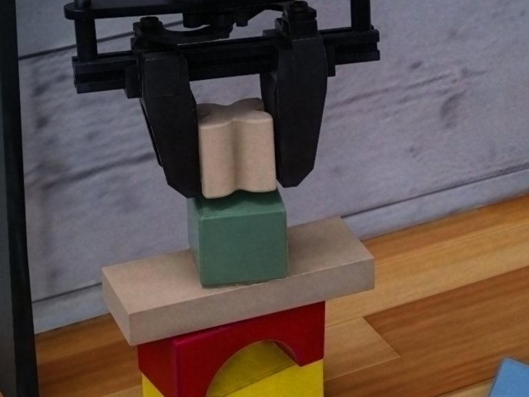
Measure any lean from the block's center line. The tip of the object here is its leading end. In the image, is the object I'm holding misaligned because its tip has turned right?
Yes

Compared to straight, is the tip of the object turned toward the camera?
Yes

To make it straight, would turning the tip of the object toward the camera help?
No

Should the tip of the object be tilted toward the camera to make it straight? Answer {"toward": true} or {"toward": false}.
{"toward": false}
